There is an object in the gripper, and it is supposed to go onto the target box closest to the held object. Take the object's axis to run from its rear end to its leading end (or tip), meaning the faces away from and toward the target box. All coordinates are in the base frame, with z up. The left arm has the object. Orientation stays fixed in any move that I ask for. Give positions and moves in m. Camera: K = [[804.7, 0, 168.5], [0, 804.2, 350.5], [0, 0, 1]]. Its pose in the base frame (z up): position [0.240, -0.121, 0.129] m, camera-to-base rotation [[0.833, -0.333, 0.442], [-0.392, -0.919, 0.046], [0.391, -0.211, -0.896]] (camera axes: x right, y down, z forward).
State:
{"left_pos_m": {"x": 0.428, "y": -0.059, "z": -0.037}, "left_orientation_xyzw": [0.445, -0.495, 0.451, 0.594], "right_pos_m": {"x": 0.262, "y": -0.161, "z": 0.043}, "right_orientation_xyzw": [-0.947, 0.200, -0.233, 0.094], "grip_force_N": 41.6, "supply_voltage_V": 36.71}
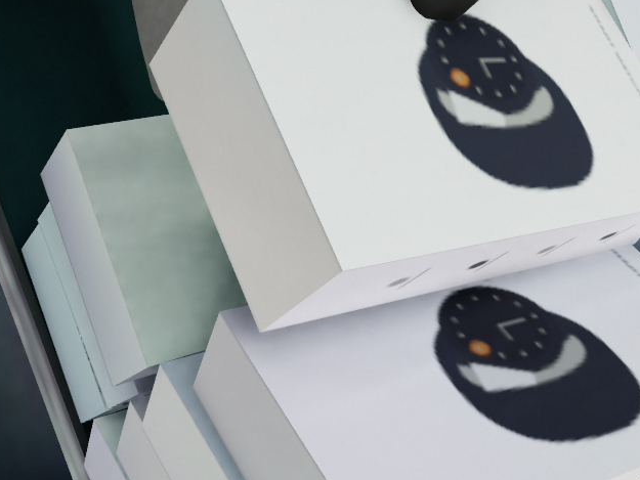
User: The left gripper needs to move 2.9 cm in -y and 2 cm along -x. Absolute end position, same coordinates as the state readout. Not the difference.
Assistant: {"x": 0.408, "y": -0.088, "z": -0.037}
